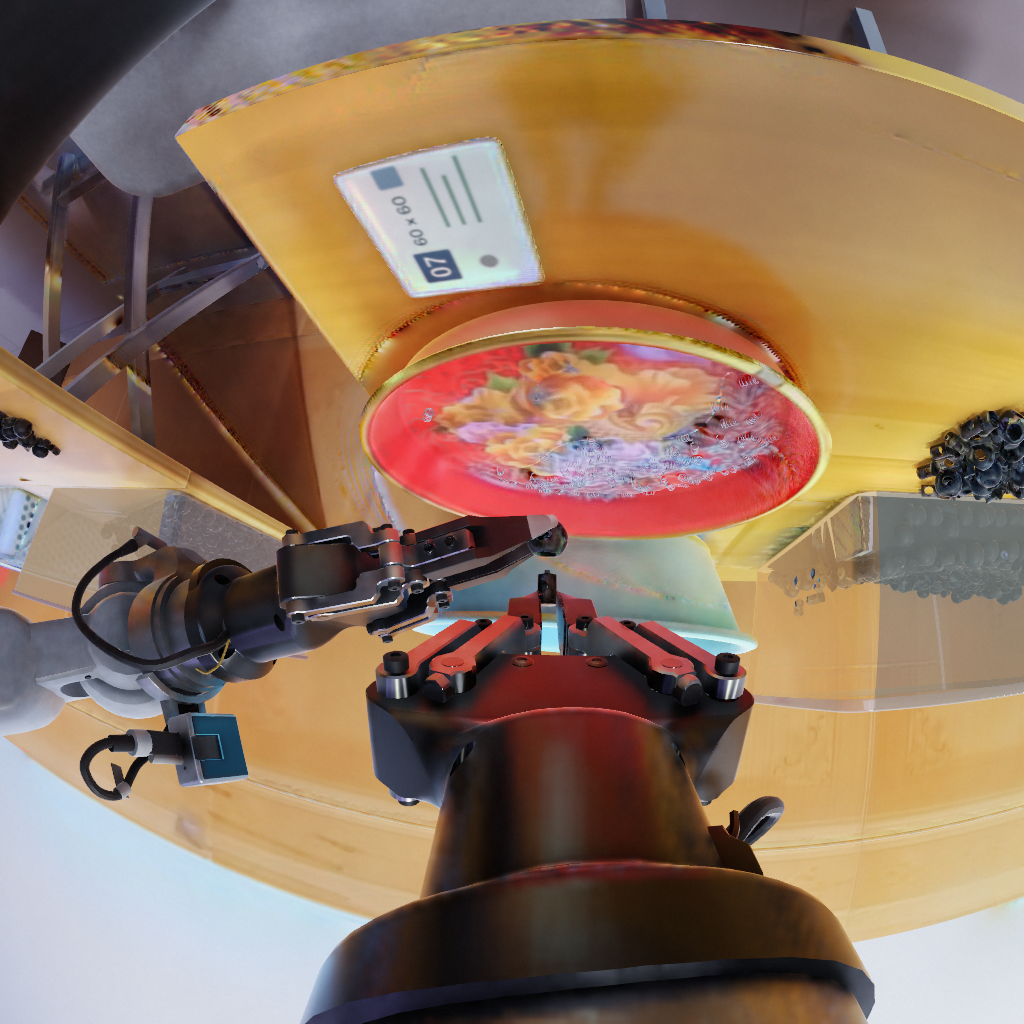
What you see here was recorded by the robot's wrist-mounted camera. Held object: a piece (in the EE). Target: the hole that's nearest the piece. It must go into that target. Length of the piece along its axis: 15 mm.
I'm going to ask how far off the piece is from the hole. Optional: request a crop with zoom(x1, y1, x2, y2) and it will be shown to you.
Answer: zoom(490, 540, 590, 640)
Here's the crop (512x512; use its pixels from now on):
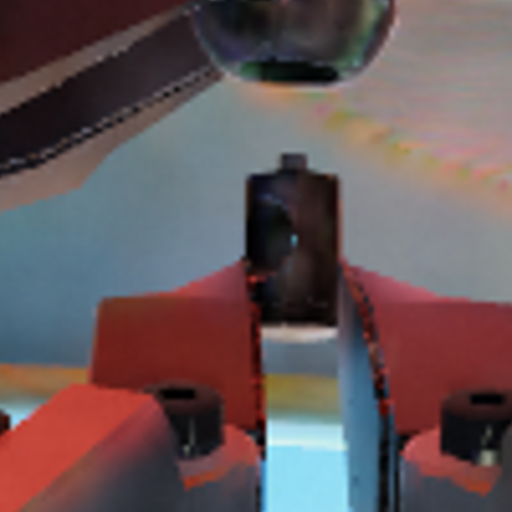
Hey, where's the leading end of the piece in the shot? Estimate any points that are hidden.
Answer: [293, 156]
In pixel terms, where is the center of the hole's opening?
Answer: [288, 72]
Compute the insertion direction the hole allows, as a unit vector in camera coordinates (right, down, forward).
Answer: [0.09, -0.95, 0.30]
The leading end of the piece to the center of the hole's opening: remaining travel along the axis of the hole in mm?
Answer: 6.3 mm
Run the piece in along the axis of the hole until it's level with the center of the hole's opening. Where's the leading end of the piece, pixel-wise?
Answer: [298, 84]
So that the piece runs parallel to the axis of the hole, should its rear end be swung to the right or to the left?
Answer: left
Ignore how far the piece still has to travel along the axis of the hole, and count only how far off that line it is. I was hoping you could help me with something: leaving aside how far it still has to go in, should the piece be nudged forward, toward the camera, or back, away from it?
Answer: forward
